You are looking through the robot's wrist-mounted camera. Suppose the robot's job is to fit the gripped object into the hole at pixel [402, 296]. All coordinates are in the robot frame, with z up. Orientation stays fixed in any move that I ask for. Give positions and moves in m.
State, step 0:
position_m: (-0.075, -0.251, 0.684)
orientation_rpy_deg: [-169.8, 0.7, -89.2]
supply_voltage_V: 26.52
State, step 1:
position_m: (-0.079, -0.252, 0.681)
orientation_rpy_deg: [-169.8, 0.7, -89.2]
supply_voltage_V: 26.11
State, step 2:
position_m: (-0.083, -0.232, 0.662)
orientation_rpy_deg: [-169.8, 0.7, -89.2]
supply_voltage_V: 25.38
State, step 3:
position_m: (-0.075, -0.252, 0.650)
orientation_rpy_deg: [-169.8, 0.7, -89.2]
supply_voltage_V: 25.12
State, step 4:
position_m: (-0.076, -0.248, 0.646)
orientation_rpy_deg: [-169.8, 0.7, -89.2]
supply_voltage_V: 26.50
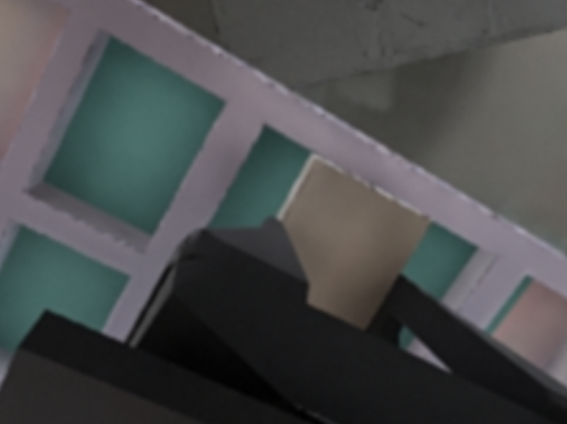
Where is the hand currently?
(-0.076, -0.248, 0.646)
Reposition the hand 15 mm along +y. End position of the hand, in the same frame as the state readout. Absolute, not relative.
(-0.076, -0.233, 0.646)
